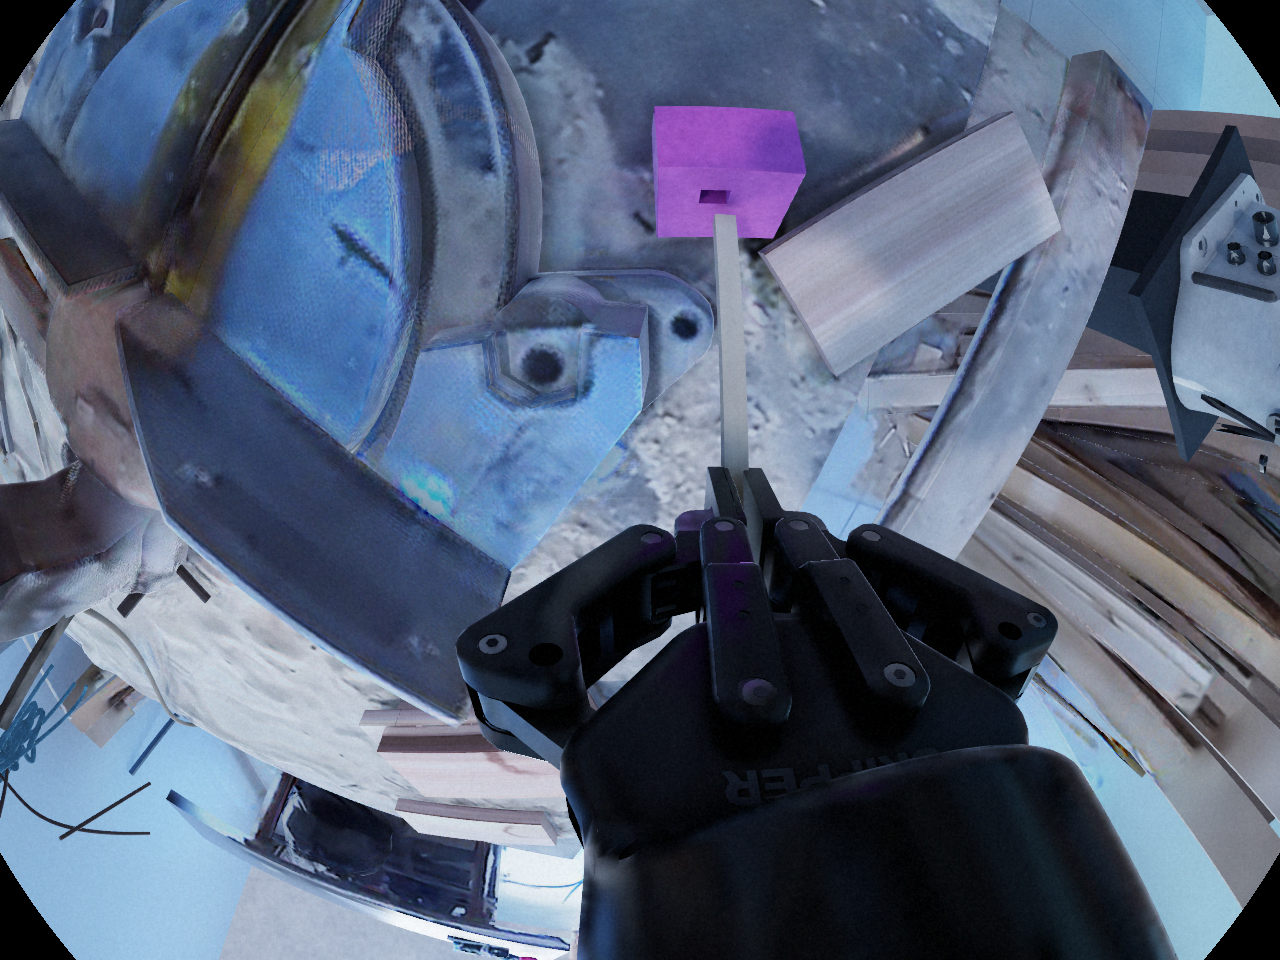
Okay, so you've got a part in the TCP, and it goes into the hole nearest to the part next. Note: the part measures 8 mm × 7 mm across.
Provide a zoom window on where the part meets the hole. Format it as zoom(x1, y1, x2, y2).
zoom(660, 160, 790, 290)
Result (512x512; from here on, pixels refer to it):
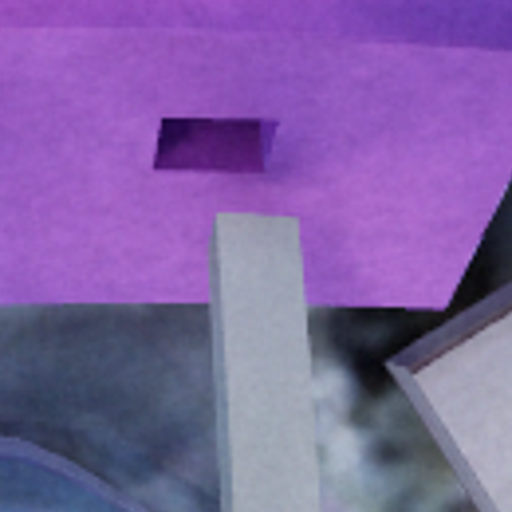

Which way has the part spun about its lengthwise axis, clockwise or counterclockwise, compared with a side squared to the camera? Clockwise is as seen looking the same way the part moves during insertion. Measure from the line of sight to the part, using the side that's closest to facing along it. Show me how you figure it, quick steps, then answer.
Across its leading end, its midline runs from (211, 232) to (292, 237)
Square to the camera, that would run from (211, 236) to (292, 233)
So it's rolled about 11° clockwise
Answer: Clockwise

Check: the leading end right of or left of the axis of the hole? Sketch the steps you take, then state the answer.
Leading end at (251, 234), hole at (214, 145)
Gap along the axis ≈ 7.0 mm
Pushed straight in, it lands at (245, 175)
Its miss has a component of 28.3 px right
Scale that way ≈ 10.19 px/mm
Offset = 28.3 / 10.19 = 2.8 mm
Answer: Right

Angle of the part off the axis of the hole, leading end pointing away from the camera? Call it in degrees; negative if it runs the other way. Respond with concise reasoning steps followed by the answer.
Leading end at (251, 234)
20 mm back along its center line: (263, 403)
If it were straight, that would be at (268, 413)
The difference has a component of 9.6 px towards the camera
At about 4.16 px/mm, that's 9.6 / 4.16 = 2.3 mm
Its tail end leans asin(2.3 / 20) = 7° that way, so its leading end points away from the camera
Answer: 7

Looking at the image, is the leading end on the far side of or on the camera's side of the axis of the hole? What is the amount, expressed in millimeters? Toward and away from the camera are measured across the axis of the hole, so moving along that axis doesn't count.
Far side, 6.4 mm

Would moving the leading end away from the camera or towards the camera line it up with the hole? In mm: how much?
Towards, 6.4 mm

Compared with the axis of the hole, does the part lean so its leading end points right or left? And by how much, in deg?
Right, 1°

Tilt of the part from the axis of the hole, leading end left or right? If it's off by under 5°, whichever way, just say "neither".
neither
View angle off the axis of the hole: 59°
